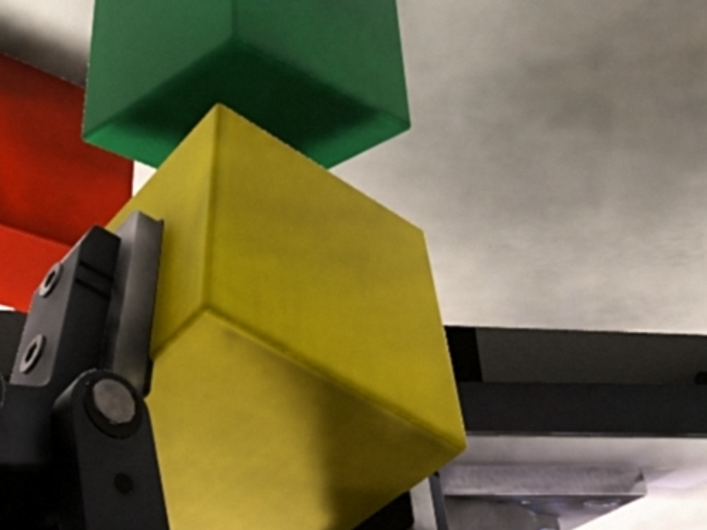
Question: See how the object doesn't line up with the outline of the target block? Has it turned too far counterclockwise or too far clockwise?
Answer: counterclockwise

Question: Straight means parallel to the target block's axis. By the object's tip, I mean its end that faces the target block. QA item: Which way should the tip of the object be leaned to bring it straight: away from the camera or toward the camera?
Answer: The tip should be leaned 24° toward the camera.

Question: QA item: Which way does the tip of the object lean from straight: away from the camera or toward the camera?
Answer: The tip leans 24° away from the camera.
